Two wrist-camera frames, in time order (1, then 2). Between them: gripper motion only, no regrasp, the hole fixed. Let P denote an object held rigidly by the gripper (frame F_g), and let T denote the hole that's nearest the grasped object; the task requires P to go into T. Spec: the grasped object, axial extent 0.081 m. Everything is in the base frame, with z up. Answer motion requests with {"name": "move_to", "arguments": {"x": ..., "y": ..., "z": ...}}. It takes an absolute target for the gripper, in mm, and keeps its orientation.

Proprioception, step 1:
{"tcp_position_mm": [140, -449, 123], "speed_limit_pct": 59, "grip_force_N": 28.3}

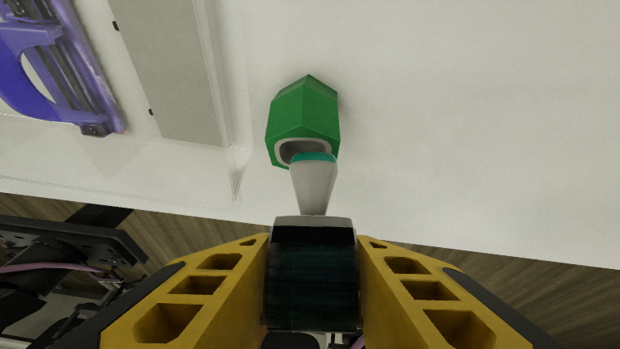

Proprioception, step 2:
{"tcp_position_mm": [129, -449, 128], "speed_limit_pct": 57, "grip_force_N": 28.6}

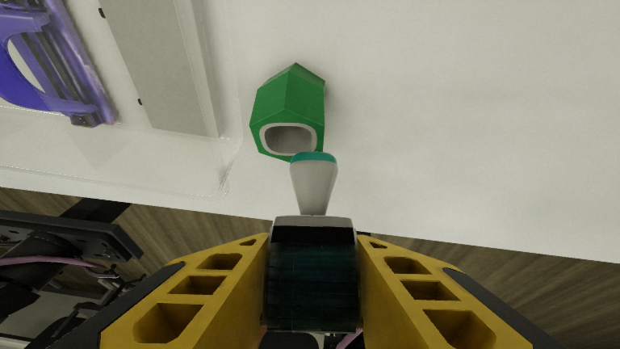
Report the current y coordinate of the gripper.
-449
